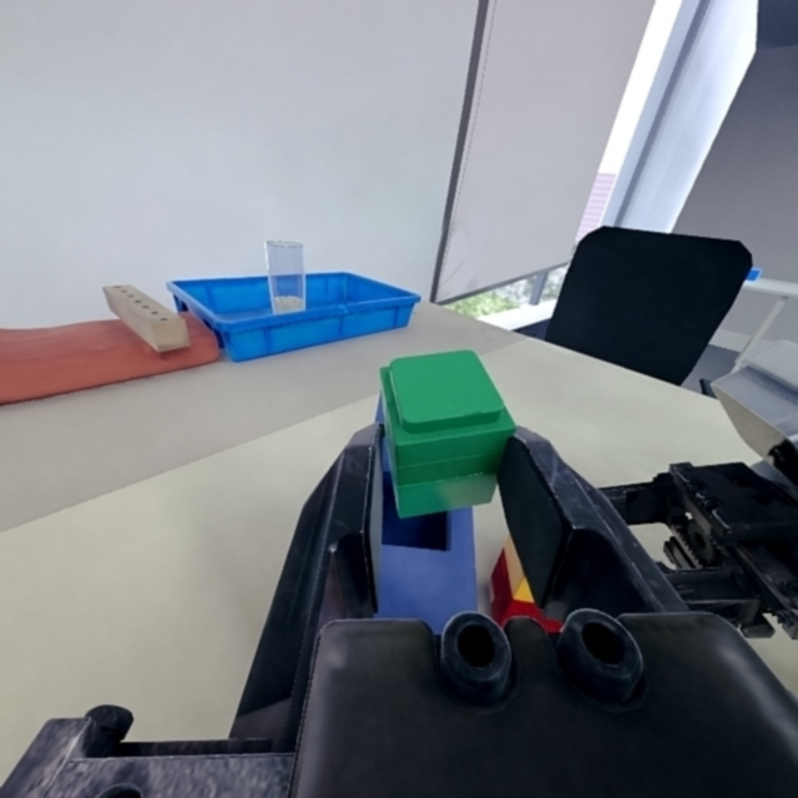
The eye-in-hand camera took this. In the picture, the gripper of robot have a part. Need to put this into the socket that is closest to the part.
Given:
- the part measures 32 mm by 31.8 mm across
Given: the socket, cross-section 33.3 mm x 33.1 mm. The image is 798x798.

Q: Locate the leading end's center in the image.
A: (434, 470)

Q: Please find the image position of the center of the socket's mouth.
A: (412, 507)

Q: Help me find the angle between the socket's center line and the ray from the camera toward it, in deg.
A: 24°

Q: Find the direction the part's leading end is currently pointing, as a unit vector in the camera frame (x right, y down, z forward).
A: [0.02, 0.72, 0.69]

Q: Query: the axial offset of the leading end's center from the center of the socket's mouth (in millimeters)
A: 31 mm

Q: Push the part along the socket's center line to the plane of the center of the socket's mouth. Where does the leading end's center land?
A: (431, 506)

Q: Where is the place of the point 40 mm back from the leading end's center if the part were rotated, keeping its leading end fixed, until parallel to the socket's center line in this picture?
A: (441, 397)

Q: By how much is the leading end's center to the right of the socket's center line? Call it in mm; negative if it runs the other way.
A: 8

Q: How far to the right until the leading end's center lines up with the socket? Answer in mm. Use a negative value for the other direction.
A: -8

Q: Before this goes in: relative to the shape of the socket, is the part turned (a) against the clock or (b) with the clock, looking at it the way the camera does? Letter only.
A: a

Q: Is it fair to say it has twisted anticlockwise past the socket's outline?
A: Yes

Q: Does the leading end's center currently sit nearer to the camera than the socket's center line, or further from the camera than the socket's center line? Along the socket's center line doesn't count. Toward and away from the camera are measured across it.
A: further

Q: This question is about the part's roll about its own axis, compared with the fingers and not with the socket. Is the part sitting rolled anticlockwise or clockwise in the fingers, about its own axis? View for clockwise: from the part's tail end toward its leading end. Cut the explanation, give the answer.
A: anticlockwise

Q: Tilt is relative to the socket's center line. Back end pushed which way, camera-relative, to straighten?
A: Toward the camera.

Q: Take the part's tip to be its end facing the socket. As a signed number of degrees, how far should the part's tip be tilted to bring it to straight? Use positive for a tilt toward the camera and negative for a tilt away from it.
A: -4°

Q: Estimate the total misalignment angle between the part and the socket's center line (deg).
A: 4°
